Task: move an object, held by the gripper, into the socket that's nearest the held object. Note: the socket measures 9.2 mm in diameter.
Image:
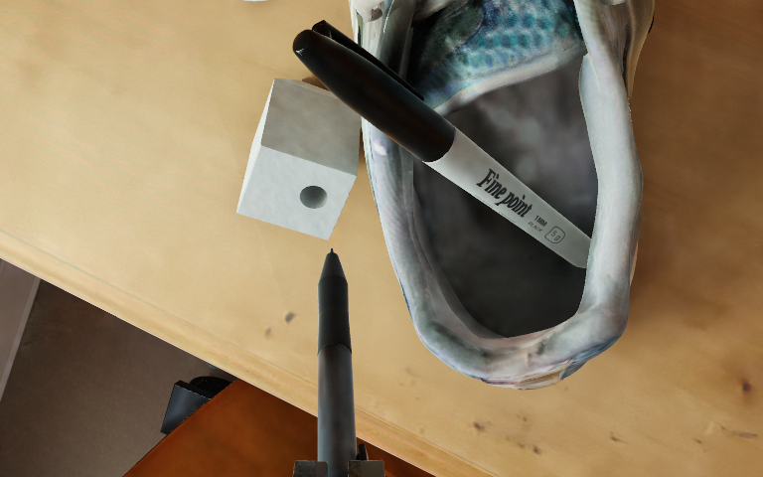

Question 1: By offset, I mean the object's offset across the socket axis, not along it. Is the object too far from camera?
Yes
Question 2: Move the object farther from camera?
No
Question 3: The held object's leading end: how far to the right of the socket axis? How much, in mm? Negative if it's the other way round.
7.3
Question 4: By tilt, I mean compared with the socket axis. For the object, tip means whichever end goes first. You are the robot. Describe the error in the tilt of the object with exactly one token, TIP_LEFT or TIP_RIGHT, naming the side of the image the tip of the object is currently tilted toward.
TIP_LEFT
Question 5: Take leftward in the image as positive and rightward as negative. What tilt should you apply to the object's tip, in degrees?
-4.3°
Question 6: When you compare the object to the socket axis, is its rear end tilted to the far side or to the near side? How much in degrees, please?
near side, 6.4 deg
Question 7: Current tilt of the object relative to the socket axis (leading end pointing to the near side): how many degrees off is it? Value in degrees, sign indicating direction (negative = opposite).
-6.4
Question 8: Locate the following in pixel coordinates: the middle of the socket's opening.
(313, 197)
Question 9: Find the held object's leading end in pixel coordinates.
(331, 248)
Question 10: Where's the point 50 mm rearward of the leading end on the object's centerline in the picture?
(337, 354)
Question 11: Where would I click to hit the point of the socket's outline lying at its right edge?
(327, 198)
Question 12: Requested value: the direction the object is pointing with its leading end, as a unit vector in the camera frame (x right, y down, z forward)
[-0.08, -0.54, 0.84]
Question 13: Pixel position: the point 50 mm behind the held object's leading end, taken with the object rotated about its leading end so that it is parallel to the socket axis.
(321, 368)
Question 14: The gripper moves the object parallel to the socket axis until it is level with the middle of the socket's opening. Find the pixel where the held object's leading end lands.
(334, 212)
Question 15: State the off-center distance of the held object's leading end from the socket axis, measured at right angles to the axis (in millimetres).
9.0 mm
